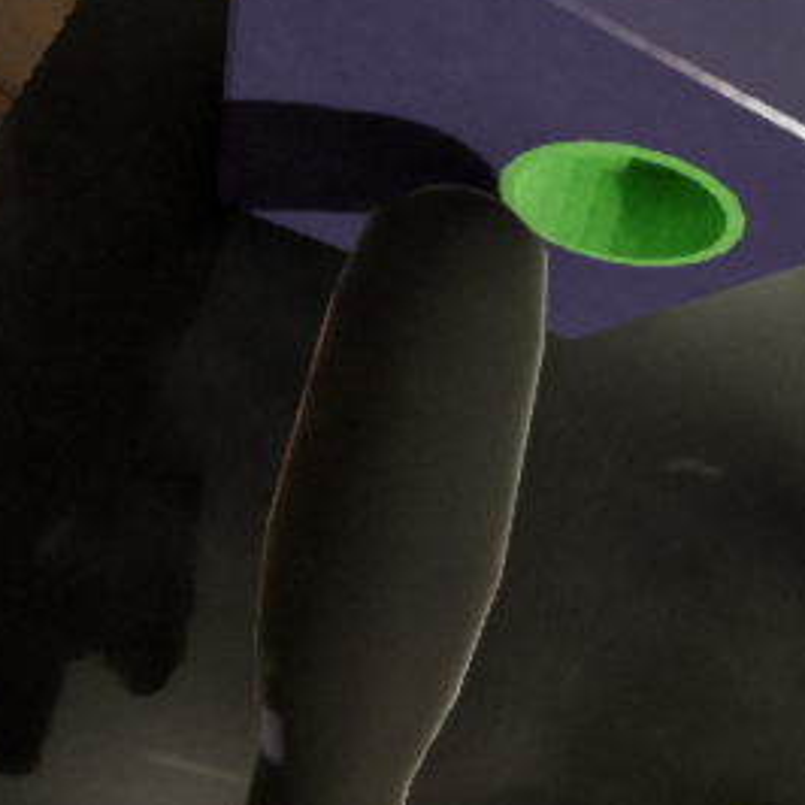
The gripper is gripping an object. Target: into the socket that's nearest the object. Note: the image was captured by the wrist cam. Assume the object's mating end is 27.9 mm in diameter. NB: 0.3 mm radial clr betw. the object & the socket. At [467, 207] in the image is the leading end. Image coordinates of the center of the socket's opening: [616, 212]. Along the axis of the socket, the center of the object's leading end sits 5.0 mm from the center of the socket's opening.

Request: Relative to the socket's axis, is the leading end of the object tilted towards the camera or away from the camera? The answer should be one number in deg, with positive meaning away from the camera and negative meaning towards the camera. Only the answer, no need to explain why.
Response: 0
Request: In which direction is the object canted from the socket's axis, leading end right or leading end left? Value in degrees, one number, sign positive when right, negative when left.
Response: -1
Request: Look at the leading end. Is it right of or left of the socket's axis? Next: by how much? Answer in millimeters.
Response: 19.5 mm left
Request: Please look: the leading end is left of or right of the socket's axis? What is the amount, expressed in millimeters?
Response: 19.5 mm left
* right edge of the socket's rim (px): [720, 239]
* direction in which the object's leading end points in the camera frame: [0.26, -0.96, -0.09]
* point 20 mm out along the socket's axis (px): [571, 356]
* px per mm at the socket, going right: 7.4
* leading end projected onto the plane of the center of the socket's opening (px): [478, 170]
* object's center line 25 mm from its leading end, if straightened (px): [415, 387]
